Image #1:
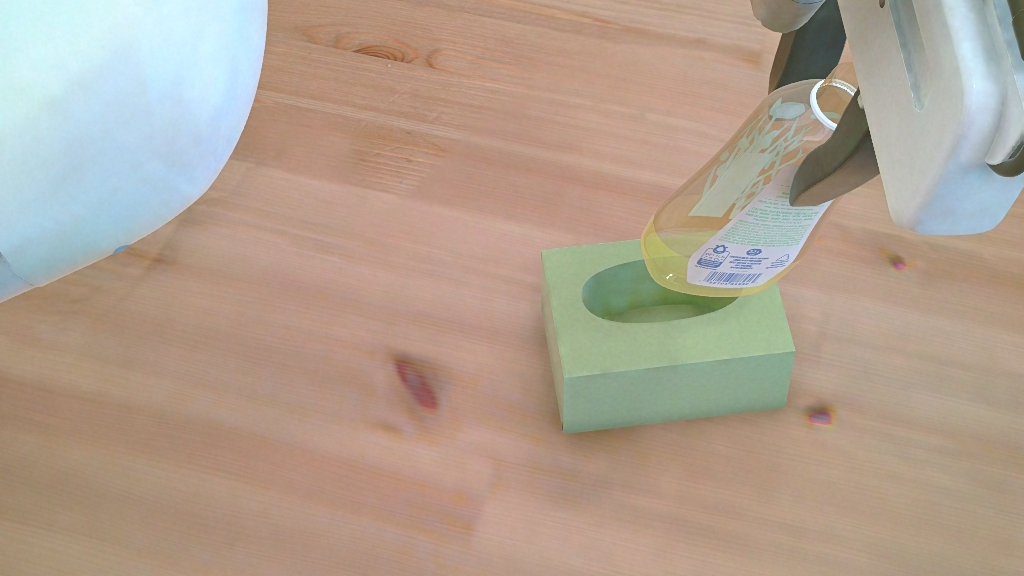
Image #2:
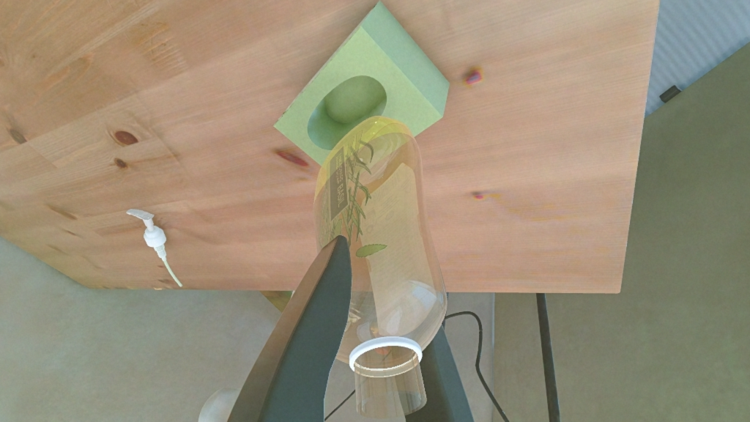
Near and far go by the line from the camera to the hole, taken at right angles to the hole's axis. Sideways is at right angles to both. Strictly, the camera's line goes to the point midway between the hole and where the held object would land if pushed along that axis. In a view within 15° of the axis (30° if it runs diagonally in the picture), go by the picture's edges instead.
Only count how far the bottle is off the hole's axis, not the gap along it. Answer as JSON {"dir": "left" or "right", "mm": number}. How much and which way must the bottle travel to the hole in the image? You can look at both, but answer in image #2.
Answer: {"dir": "left", "mm": 22.0}

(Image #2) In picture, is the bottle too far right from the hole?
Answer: Yes

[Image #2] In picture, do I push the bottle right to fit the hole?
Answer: No

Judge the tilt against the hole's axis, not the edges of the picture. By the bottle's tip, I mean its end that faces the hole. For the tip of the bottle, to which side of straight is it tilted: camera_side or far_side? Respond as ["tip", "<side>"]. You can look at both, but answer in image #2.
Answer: ["tip", "far_side"]

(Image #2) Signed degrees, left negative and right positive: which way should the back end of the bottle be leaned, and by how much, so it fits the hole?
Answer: -14°

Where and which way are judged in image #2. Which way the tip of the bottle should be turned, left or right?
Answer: It should be turned to the right.
